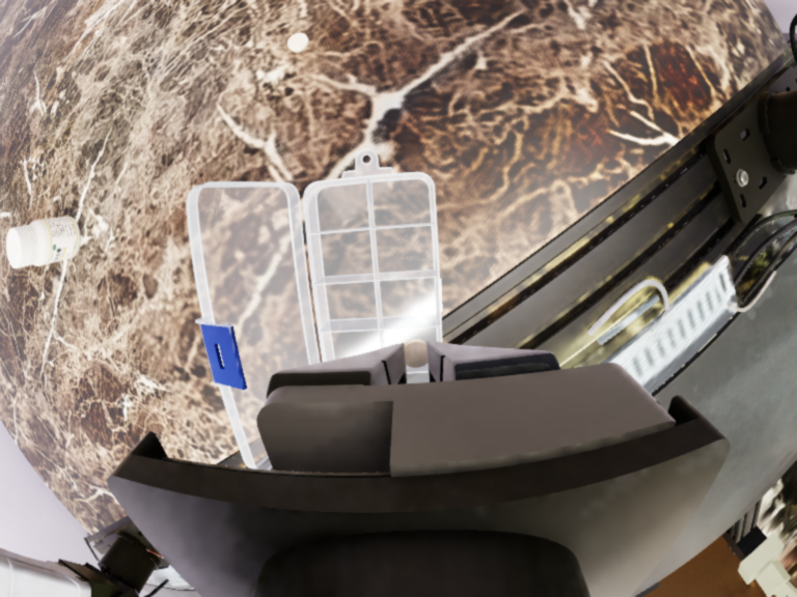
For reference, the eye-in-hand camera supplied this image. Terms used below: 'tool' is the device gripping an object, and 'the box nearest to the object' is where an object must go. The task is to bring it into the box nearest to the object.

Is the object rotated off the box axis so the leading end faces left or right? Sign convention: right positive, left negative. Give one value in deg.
-2.1
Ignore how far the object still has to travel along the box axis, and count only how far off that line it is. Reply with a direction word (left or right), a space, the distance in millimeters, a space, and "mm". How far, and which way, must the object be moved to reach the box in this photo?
left 3.0 mm
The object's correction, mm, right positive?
-3.0 mm
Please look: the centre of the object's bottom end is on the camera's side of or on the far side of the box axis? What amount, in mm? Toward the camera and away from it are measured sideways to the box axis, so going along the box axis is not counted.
Far side, 10.2 mm
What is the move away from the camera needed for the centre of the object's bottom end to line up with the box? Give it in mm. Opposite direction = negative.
-10.2
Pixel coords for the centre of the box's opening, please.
(408, 303)
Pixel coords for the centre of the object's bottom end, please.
(415, 350)
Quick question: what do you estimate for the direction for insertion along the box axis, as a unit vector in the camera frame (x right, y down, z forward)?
[0.03, -0.25, 0.97]
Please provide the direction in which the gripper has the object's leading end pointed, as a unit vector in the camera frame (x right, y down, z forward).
[-0.01, -0.39, 0.92]
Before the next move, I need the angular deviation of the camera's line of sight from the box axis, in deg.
15.4°
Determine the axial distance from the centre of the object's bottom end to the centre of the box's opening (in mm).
34.0 mm
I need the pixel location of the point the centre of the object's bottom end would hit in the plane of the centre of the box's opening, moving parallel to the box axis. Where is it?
(414, 323)
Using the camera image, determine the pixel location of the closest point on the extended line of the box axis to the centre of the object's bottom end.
(407, 326)
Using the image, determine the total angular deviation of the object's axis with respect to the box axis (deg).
8.6°
